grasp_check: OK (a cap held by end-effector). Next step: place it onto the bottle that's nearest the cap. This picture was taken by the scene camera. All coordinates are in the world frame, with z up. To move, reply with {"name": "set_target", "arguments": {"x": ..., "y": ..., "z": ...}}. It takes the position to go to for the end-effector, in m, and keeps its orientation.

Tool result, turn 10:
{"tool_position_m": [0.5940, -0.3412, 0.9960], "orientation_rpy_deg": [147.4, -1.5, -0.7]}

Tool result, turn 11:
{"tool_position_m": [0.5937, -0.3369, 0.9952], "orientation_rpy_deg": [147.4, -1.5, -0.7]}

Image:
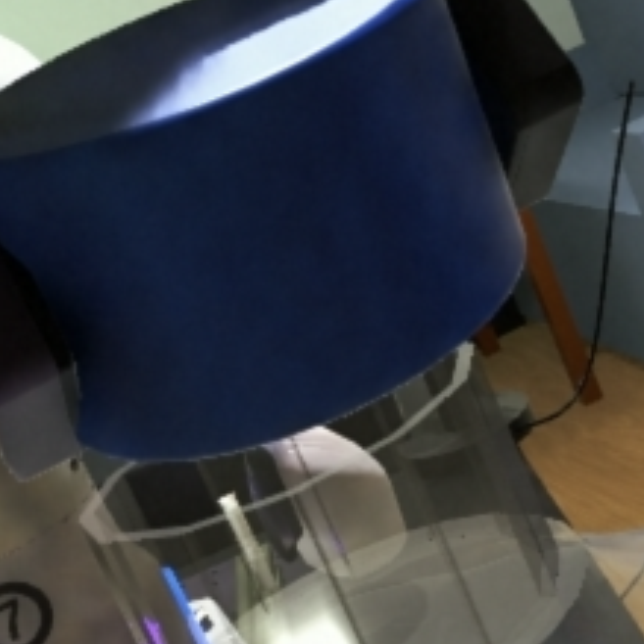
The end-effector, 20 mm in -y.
{"name": "set_target", "arguments": {"x": 0.5937, "y": -0.3569, "z": 0.9952}}

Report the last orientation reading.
[147.4, -1.5, -0.7]
